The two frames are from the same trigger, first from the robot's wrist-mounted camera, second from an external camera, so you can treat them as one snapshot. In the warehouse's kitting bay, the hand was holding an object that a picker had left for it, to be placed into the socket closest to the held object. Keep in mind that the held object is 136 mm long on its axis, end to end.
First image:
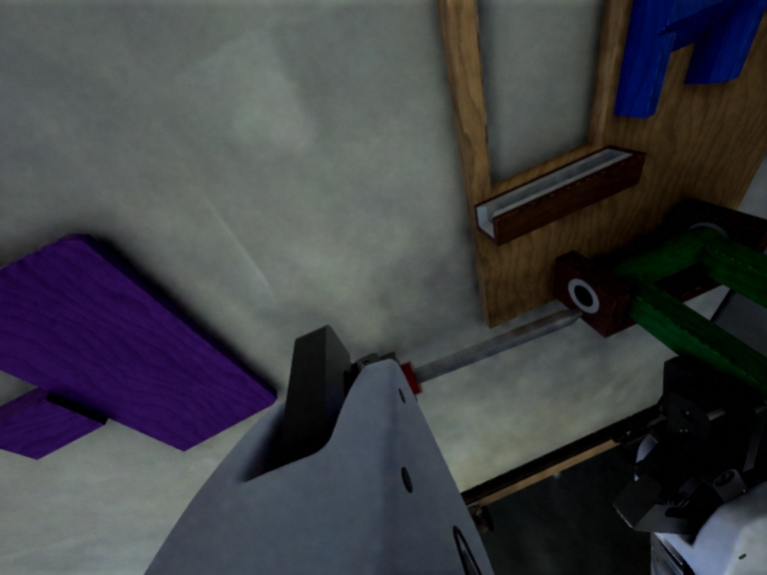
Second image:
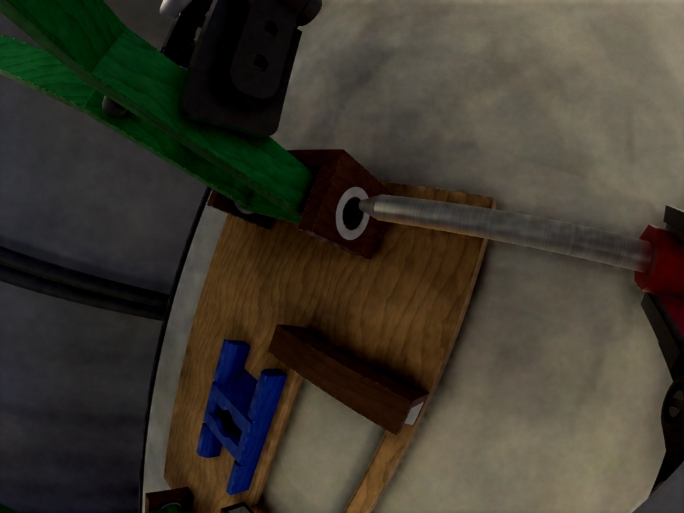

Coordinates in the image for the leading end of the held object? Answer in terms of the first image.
(580, 311)

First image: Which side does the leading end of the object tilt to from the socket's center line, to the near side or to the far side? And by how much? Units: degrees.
Near side, 6°

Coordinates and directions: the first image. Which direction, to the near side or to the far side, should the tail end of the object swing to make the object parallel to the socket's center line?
Near side

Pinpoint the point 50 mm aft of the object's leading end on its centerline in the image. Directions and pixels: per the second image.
(505, 226)

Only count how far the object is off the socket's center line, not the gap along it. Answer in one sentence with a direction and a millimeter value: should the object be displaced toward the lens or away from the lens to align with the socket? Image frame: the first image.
It should be displaced 3 mm away from the lens.

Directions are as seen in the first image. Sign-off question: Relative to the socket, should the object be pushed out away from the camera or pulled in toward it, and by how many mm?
Out away from the camera, 3 mm

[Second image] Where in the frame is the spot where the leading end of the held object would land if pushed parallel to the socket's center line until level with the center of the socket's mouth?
(344, 202)

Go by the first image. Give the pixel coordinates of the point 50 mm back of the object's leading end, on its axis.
(492, 346)

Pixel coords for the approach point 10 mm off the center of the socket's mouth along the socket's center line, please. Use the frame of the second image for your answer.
(374, 217)

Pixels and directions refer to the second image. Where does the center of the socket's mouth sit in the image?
(353, 213)

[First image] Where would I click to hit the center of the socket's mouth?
(583, 295)

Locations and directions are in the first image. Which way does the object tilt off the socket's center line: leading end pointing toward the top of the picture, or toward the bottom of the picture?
Down

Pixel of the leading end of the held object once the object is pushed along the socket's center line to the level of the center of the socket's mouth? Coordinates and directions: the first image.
(593, 306)

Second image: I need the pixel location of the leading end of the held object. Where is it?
(360, 204)

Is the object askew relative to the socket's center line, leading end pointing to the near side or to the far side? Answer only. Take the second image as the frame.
Near side

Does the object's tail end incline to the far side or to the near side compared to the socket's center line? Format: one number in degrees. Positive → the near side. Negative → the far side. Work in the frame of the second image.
-6
